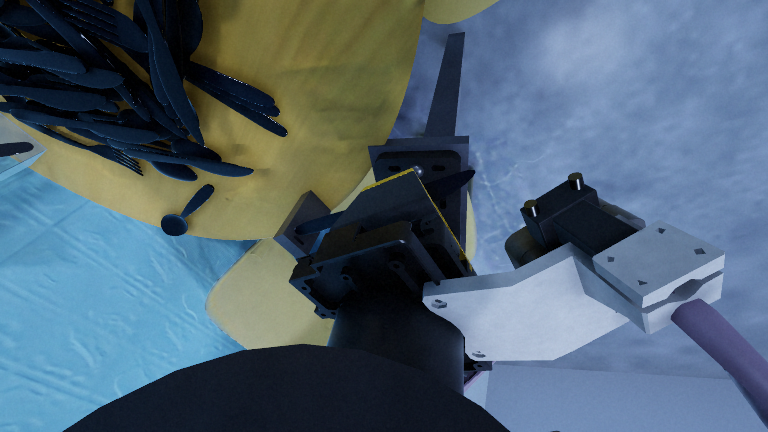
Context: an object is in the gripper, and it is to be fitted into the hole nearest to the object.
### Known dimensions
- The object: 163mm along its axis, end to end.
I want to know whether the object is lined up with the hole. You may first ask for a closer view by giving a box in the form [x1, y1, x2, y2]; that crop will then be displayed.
[270, 200, 370, 300]
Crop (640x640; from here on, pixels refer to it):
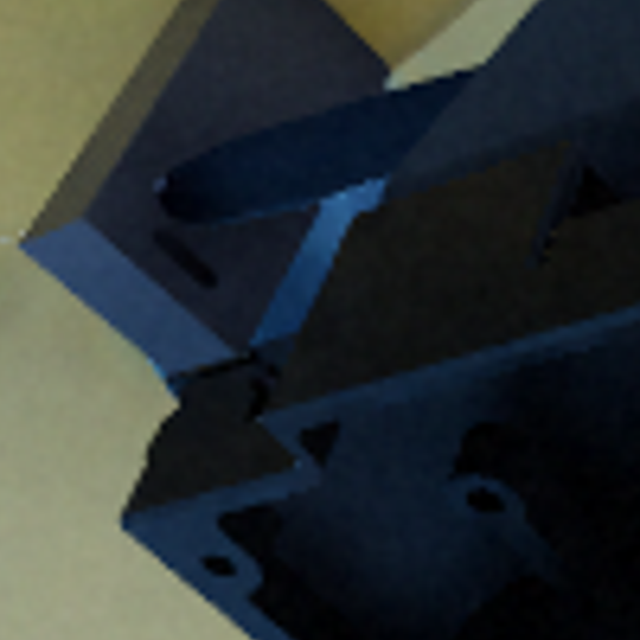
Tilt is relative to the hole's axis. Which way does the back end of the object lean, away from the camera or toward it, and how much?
Away from the camera, 2 degrees.
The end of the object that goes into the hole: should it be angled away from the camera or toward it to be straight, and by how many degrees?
Away from the camera, 2°
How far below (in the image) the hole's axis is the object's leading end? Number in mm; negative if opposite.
-7.7
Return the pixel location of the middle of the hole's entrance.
x=185, y=258
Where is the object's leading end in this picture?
x=169, y=205
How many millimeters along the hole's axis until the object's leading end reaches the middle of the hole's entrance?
0.4 mm
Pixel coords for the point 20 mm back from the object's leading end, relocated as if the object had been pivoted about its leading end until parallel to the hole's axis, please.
x=263, y=165
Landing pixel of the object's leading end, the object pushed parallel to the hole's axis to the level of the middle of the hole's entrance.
x=167, y=205
